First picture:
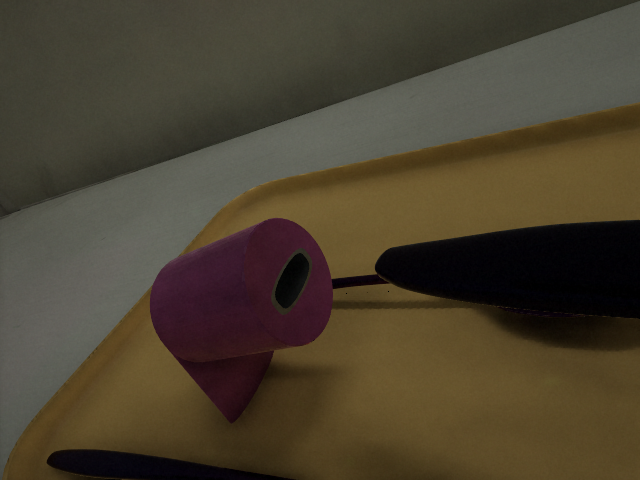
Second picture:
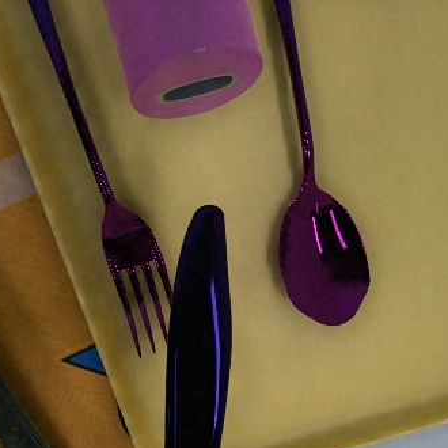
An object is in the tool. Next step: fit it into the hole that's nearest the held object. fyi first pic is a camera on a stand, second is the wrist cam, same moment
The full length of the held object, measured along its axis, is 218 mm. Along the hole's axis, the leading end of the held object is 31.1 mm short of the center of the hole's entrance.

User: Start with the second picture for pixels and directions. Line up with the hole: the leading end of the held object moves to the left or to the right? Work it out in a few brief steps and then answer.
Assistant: Leading end at (210,204), hole at (197,88)
Gap along the axis ≈ 31.1 mm
Pushed straight in, it lands at (179,91)
Its miss has a component of 18.4 px to the left
Scale that way ≈ 3.73 px/mm
Offset = 18.4 / 3.73 = 4.9 mm
Final answer: right

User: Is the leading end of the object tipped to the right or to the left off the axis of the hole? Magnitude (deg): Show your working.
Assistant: Leading end at (210,204)
50 mm back along its center line: (196,383)
If it were straight, that would be at (258,378)
The difference has a component of 60.3 px to the left
At about 3.55 px/mm, that's 60.3 / 3.55 = 17.0 mm
Its tail end leans asin(17.0 / 50) = 20° that way, so its leading end points to the right
Final answer: 20 degrees right

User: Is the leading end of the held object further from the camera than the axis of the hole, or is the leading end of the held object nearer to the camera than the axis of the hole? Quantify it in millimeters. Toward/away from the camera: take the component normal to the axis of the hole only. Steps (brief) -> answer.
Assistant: The second picture: leading end at (210,204), hole at (197,88)
The first picture: leading end at (379,262), hole at (293,279)
Let g be the gap along the axis, d the offset away from the second picture's camera, and s the offset to the right in the second picture
s ≈ -4.9 mm
In the second picture it looks 27.9 mm out along the axis: 0.92 g + 0.39 d + 0.01 s = 27.9
In the first picture it looks 1.7 mm across the axis (down is positive): 0.77 d - 0.63 s = 1.7
Solving: g = 31.1 mm, d = -1.8 mm
Final answer: 1.8 mm nearer
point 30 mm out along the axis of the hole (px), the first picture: (383,253)
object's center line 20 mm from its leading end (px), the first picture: (453,263)
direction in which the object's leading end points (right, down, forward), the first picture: [-0.62, 0.03, 0.79]
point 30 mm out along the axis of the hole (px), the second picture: (226,196)
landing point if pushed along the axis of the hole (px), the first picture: (283,288)
